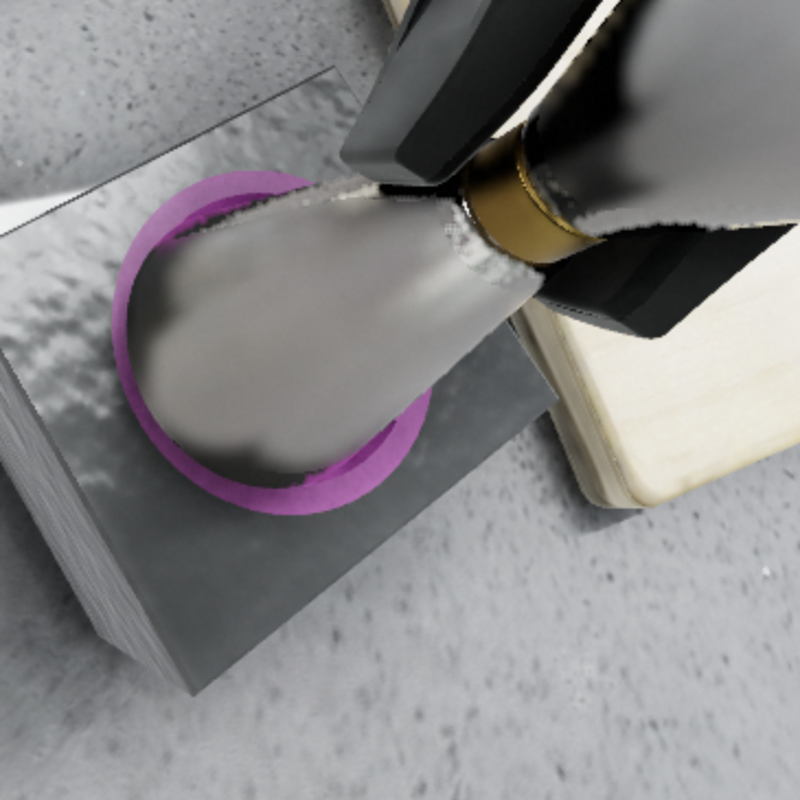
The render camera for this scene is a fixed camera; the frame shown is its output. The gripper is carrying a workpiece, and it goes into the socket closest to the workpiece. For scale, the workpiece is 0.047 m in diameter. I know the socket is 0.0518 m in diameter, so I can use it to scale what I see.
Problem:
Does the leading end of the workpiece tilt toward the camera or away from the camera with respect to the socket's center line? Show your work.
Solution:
If it were straight, the workpiece would be seen about 27° from end-on
It's seen about 31° from end-on
Its back end leans 31 - 27 = 4° away from the camera, so its leading end points toward the camera
So: Toward

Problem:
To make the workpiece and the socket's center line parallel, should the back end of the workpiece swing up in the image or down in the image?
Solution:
Down

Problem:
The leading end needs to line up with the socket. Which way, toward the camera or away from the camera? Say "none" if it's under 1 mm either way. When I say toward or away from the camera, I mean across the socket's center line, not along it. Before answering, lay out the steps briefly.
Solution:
Leading end at [259, 341], socket at [279, 332]
Gap along the axis ≈ 6.0 mm
Pushed straight in, it lands at [245, 347]
Its miss has a component of 37.5 px toward the camera
Scale that way ≈ 5.18 px/mm
Offset = 37.5 / 5.18 = 7.2 mm
So: Away
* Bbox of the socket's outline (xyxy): [137, 193, 411, 486]
